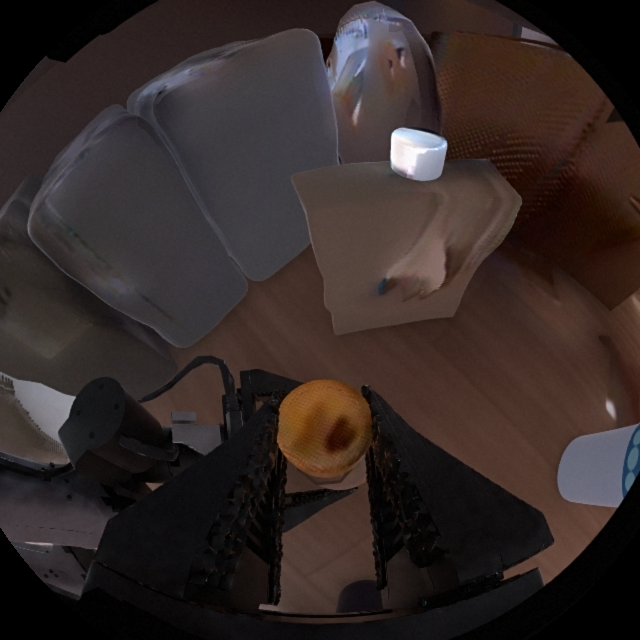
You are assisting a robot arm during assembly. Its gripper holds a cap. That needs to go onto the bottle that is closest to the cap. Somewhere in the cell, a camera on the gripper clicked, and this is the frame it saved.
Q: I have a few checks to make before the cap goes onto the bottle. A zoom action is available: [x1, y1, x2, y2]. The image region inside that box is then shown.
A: [270, 340, 440, 510]
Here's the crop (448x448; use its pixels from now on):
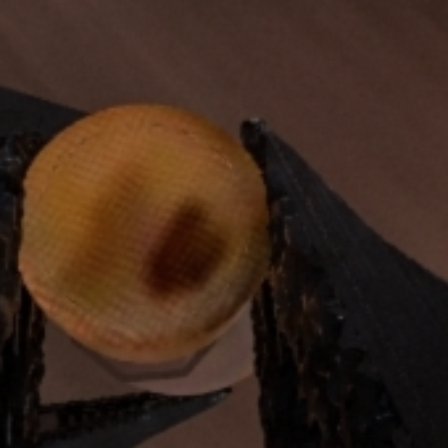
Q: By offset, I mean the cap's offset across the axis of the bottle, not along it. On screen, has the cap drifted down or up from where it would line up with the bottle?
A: Up
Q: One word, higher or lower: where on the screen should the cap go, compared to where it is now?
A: lower
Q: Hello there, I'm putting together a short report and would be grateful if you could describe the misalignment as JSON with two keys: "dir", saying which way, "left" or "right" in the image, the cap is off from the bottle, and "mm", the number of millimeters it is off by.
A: {"dir": "right", "mm": 1.5}
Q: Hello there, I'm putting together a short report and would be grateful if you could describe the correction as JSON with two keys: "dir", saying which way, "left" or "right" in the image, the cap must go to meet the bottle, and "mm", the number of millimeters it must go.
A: {"dir": "left", "mm": 1.5}
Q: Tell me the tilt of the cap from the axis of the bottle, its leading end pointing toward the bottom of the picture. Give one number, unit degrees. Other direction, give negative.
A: 13.6
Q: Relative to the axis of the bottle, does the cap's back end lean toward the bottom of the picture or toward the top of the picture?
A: up
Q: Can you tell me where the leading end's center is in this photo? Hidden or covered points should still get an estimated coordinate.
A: (146, 254)
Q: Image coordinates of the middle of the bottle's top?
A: (145, 305)
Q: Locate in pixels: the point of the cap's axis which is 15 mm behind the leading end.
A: (143, 228)
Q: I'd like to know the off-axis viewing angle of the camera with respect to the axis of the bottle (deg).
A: 8.9°
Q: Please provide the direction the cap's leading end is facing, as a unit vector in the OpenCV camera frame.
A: [0.04, 0.62, 0.79]
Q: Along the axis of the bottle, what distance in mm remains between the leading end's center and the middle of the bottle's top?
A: Hard to tell from nearly end-on: about 1 to 14 mm. A look from the side would settle it.
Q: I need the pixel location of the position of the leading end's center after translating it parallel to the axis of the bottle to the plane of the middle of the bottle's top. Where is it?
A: (154, 253)
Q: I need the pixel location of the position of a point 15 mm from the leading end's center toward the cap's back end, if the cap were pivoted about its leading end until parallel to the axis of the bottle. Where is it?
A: (130, 256)
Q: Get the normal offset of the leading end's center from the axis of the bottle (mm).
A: 8.6 mm
